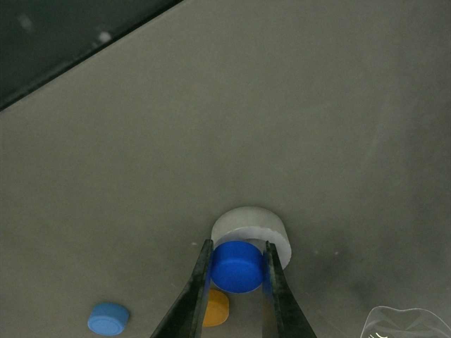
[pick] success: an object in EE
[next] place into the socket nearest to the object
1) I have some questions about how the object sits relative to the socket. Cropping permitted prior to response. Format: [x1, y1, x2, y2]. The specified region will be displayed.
[140, 170, 290, 320]
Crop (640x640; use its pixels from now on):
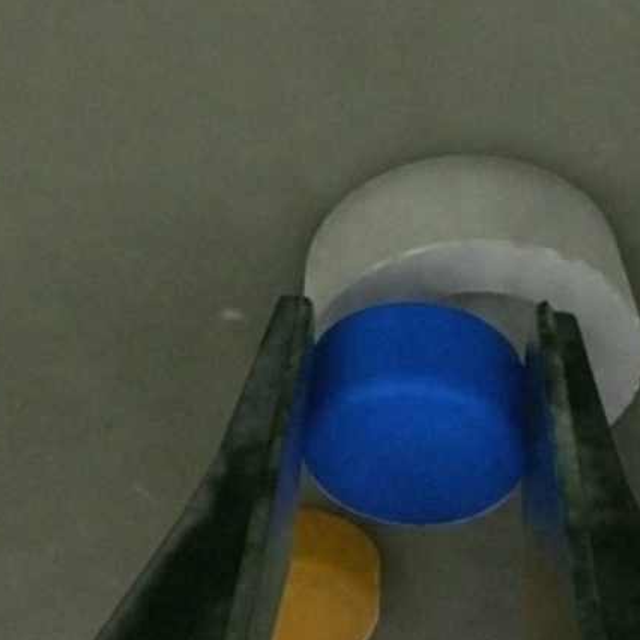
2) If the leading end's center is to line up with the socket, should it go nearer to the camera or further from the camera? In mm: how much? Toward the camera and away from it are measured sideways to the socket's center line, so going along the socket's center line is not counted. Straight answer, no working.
further, 11.8 mm
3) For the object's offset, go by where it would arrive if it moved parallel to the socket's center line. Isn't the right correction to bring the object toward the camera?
No
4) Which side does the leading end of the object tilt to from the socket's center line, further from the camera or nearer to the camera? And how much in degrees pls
nearer, 1°
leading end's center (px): (415, 378)
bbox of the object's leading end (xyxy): [307, 301, 525, 448]
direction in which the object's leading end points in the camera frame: [0.07, -0.50, 0.86]
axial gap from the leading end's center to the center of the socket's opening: 10.4 mm
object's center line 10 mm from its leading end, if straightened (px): (419, 440)
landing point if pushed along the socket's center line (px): (412, 322)
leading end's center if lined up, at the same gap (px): (479, 428)
